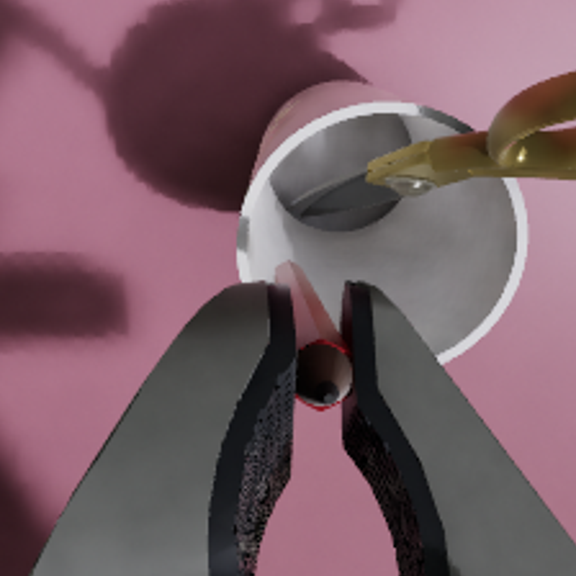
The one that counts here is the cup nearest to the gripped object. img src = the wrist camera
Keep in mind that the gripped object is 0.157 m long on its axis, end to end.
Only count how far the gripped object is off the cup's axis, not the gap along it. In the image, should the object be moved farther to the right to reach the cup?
Yes

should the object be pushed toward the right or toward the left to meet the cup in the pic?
toward the right

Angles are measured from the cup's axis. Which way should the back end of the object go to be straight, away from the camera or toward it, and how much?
Away from the camera, 16 degrees.
